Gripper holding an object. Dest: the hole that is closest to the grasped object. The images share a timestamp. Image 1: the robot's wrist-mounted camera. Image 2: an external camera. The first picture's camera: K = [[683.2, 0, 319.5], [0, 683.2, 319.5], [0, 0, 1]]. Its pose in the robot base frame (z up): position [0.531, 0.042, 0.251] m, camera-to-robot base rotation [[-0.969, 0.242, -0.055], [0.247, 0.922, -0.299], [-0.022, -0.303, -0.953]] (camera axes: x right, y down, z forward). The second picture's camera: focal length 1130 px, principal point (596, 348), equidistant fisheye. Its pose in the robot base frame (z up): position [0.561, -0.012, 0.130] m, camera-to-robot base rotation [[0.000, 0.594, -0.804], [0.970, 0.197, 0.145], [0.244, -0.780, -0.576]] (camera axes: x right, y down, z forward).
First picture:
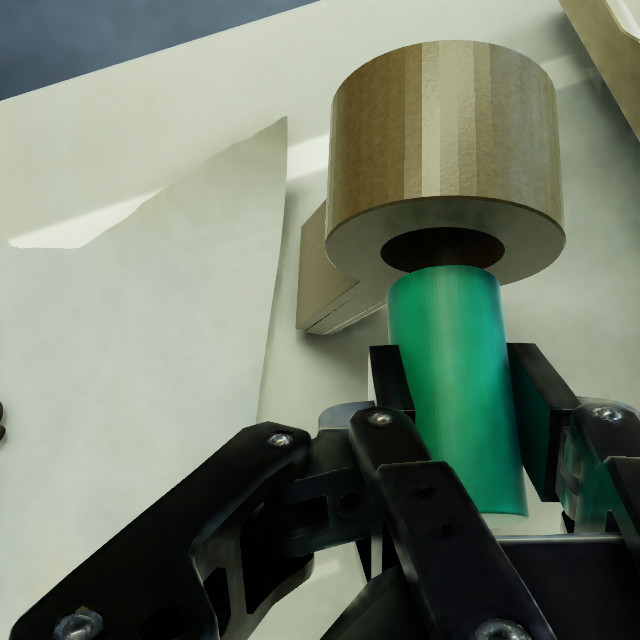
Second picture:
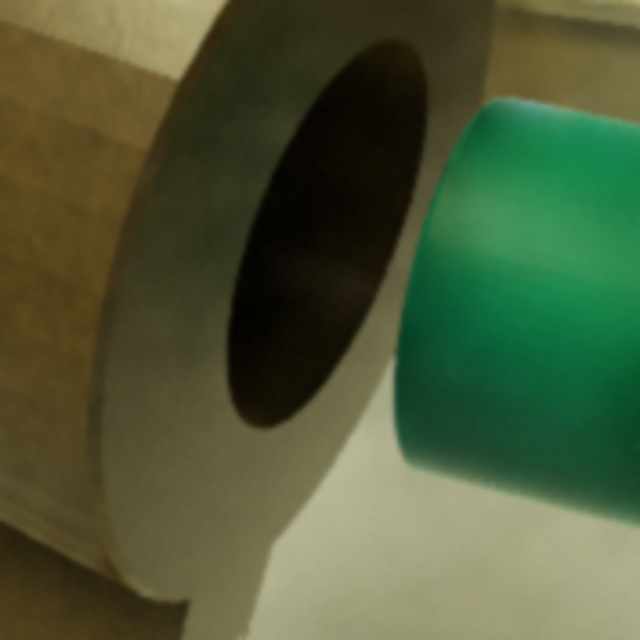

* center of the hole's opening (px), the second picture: (336, 237)
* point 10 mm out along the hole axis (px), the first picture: (442, 288)
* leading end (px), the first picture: (442, 291)
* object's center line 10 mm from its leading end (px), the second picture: (586, 314)
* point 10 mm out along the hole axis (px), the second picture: (451, 281)
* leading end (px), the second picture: (460, 284)
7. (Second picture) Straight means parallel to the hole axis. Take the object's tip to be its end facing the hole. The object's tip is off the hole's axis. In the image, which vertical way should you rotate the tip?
Up
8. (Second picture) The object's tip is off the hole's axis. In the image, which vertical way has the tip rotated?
Down
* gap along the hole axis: 11 mm
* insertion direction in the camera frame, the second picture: [-0.93, -0.36, 0.09]
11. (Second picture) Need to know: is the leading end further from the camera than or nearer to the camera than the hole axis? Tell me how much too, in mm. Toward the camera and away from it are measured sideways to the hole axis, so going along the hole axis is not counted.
0 mm
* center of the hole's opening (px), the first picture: (441, 253)
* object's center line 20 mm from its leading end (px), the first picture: (449, 362)
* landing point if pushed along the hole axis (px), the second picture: (337, 236)
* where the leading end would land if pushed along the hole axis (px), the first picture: (441, 253)
